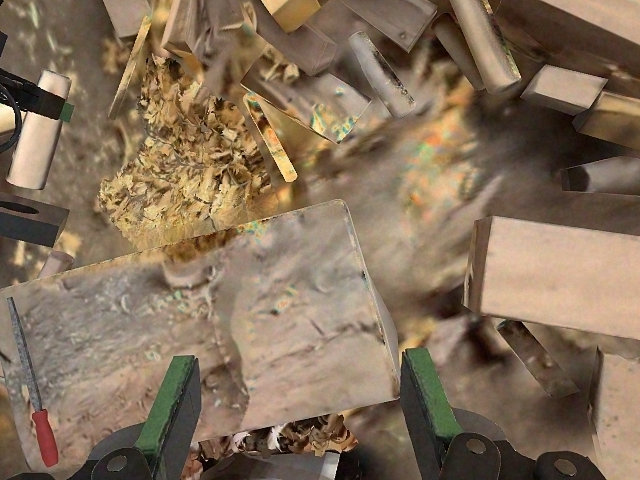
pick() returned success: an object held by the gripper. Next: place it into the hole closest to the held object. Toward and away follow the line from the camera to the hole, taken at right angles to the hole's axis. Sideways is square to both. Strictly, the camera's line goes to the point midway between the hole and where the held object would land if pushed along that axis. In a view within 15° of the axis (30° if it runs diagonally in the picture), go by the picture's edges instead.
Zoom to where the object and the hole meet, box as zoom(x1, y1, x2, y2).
zoom(0, 60, 170, 230)
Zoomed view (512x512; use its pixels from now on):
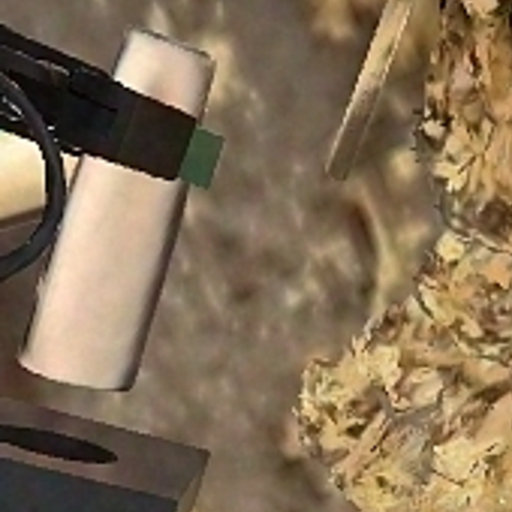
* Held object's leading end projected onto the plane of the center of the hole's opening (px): [55, 444]
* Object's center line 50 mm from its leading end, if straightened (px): [107, 265]
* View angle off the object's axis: 77.4 degrees
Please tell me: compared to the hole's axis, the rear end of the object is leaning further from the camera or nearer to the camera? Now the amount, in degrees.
Nearer, 2.5 degrees
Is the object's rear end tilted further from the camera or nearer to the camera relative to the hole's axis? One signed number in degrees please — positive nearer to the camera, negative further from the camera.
2.5
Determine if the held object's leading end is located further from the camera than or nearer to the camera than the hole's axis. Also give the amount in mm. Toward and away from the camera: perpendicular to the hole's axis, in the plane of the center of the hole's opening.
Can't tell exactly from this view: somewhere between 5 mm nearer and 20 mm further. I'd look again from closer, or from another side.
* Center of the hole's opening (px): [54, 444]
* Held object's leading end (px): [75, 374]
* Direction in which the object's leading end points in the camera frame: [-0.37, 0.92, 0.13]
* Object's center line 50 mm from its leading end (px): [107, 266]
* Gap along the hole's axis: 32 mm
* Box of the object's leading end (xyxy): [15, 356, 133, 393]
